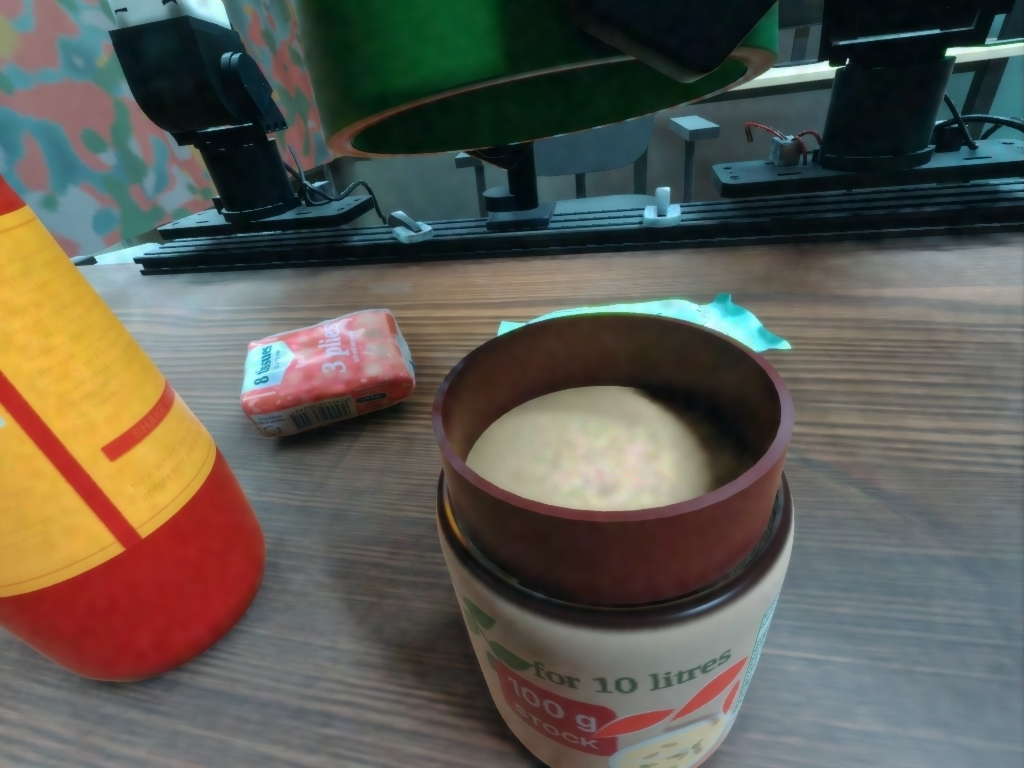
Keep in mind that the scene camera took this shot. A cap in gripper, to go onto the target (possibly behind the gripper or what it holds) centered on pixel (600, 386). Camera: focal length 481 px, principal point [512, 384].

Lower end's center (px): [540, 118]
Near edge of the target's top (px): [616, 522]
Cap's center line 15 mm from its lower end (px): [527, 7]
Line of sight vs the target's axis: 56°
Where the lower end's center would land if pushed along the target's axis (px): [557, 337]
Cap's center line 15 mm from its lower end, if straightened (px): [531, 1]

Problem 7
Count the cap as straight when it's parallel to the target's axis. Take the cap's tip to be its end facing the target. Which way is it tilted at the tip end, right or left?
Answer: right

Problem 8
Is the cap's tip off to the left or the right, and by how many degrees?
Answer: The right, 3°

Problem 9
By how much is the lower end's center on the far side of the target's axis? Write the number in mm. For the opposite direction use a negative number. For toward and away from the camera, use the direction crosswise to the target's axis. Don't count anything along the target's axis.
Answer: +19.0

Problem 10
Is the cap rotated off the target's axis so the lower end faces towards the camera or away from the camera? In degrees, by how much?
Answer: Towards, 12°

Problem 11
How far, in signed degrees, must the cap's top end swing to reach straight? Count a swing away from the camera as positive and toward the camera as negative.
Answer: -12°
